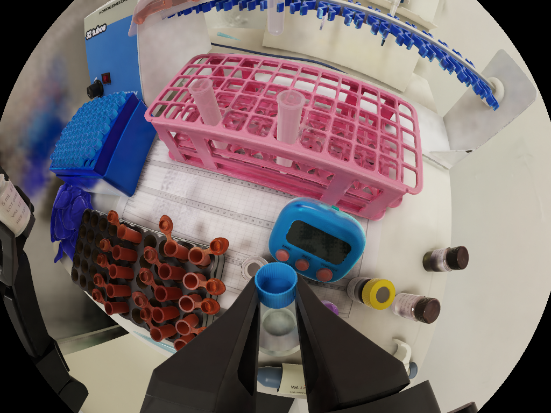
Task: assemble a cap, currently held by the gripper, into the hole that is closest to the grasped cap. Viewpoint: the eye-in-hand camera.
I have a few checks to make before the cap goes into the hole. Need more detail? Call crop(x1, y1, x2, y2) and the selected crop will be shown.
crop(220, 260, 330, 370)
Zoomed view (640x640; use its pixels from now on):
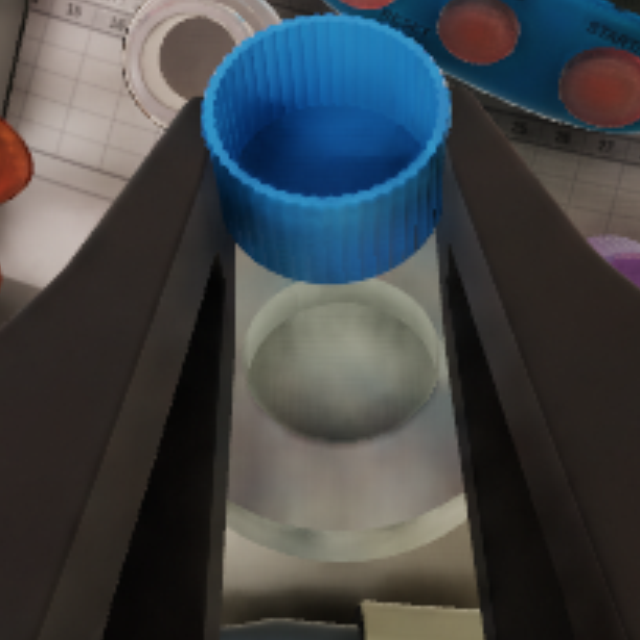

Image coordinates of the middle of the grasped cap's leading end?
(332, 193)

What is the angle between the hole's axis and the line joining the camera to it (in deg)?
25°

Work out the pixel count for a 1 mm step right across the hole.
8.3

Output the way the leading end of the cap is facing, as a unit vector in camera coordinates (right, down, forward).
[0.04, 0.84, 0.53]

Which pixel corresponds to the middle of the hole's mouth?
(340, 355)

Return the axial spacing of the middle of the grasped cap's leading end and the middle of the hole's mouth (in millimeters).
40.6 mm

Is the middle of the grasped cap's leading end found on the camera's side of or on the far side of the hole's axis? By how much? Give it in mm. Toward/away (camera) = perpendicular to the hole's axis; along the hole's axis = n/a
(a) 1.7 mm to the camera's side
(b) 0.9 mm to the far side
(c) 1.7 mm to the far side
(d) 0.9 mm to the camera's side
a

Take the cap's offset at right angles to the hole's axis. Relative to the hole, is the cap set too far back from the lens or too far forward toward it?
Too far forward toward the lens, 1.7 mm.

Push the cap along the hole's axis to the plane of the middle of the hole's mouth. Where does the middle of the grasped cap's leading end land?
(339, 367)

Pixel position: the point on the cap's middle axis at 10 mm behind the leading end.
(327, 132)

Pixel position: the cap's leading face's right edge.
(446, 186)

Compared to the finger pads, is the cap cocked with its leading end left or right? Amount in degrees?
0°

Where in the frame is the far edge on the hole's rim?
(337, 273)
